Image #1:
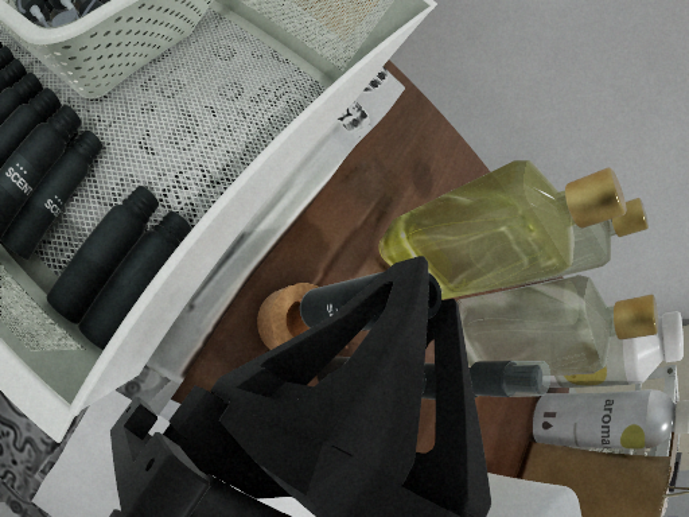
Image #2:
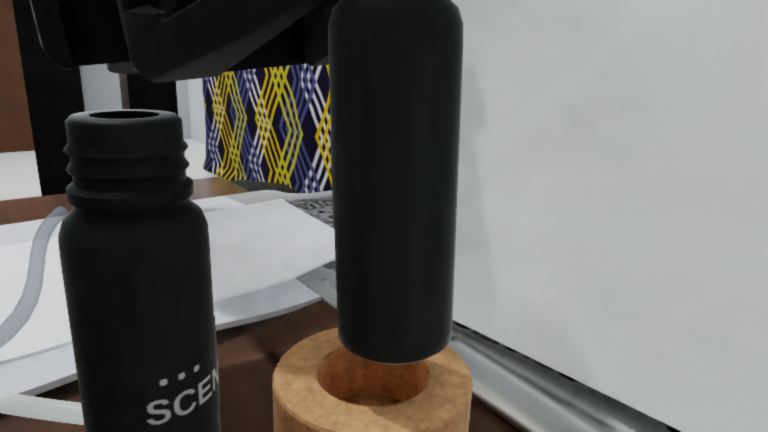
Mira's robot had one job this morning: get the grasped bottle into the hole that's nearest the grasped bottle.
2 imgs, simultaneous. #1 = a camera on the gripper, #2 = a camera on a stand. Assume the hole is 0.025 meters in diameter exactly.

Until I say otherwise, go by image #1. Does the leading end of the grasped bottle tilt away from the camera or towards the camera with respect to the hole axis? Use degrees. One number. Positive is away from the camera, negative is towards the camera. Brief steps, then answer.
Leading end at x=317, y=309
20 mm back along its center line: x=337, y=307
If it were straight, that would be at x=335, y=306
The difference has a component of 1.0 px away from the camera
At about 1.73 px/mm, that's 1.0 / 1.73 = 0.6 mm
Its tail end leans asin(0.6 / 20) = 2° that way, so its leading end points towards the camera
So: -2
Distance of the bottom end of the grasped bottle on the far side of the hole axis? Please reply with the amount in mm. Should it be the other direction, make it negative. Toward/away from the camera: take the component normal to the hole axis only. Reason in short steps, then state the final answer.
Image #1: leading end at x=317, y=309, hole at x=306, y=320
Image #2: leading end at x=394, y=337, hole at x=373, y=370
Let g be the gap along the axis, d the offset away from image #1's camera, and s the offset downward in image #1
s ≈ -4.7 mm
In image #1 it looks 7.1 mm out along the axis: 0.42 g + 0.91 d + 0.03 s = 7.1
In image #2 it looks 6.9 mm out along the axis: 0.84 g - 0.53 d + 0.08 s = 6.9
Solving: g = 10.6 mm, d = 3.1 mm
So: 3.1
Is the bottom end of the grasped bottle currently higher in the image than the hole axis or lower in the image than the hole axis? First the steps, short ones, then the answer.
Leading end at x=317, y=309, hole at x=306, y=320
Gap along the axis ≈ 10.5 mm
Pushed straight in, it lands at x=309, y=311
Its miss has a component of 8.3 px up in the image
Scale that way ≈ 1.74 px/mm
Offset = 8.3 / 1.74 = 4.8 mm
So: Higher
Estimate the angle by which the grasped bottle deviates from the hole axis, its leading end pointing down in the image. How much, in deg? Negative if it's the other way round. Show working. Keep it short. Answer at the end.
Leading end at x=317, y=309
20 mm back along its center line: x=337, y=307
If it were straight, that would be at x=335, y=306
The difference has a component of 1.4 px down in the image
At about 2.0 px/mm, that's 1.4 / 2.0 = 0.7 mm
Its tail end leans asin(0.7 / 20) = 2° that way, so its leading end points up in the image
So: -2
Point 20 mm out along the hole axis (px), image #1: x=322, y=317
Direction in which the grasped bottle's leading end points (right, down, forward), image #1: [-0.55, 0.19, 0.82]
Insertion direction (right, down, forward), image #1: [-0.52, 0.22, 0.83]
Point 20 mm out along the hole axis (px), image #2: x=375, y=287
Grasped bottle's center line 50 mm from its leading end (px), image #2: x=395, y=92
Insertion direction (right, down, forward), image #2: [-0.03, 0.96, 0.29]
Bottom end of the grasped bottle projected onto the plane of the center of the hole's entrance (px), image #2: x=392, y=381
